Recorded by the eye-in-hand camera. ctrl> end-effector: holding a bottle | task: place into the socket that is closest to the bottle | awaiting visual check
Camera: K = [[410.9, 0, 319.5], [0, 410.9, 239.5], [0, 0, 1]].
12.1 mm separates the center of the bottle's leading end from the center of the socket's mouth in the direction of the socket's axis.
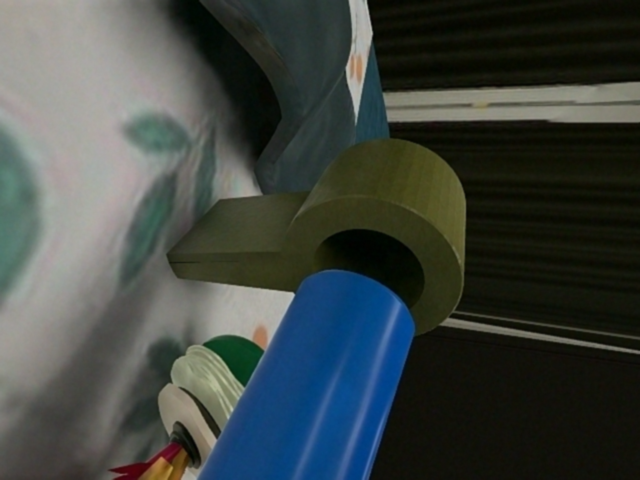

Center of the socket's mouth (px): (366, 276)
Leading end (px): (358, 304)
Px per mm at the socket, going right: 3.2
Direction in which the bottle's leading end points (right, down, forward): [0.40, -0.72, 0.56]
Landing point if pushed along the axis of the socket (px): (366, 277)

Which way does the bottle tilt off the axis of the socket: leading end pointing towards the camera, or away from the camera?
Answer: Towards

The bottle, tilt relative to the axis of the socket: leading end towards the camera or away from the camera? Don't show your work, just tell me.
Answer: Towards

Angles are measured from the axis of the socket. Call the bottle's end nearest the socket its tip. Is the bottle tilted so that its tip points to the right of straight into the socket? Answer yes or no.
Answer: yes
